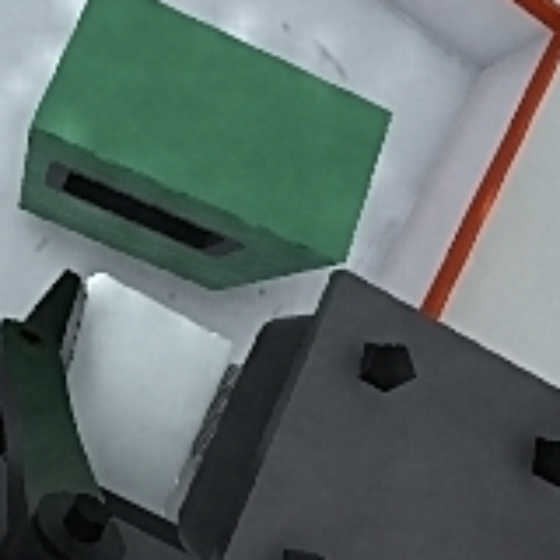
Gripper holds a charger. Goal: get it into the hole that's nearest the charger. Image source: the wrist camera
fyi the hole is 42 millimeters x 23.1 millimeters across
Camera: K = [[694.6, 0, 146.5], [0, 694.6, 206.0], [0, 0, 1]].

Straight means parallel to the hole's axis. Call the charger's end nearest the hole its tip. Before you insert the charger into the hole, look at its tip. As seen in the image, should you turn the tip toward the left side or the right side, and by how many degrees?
The left side, 5 degrees

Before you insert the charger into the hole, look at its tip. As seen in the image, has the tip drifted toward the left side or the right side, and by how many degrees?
The right side, 5 degrees

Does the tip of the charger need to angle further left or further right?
Further left

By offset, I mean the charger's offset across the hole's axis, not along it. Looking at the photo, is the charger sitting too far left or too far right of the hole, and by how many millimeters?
Too far right, 14.2 mm

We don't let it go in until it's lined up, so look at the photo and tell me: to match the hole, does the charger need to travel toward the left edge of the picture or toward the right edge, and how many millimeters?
Toward the left edge, 14.2 mm

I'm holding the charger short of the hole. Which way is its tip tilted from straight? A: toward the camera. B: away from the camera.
B

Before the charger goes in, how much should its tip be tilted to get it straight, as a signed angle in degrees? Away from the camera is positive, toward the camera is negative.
-3°

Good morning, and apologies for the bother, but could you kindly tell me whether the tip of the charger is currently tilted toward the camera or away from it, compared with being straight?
Away

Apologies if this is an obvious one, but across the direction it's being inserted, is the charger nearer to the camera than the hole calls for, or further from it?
further

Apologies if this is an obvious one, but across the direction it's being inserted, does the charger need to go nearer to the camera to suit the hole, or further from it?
nearer
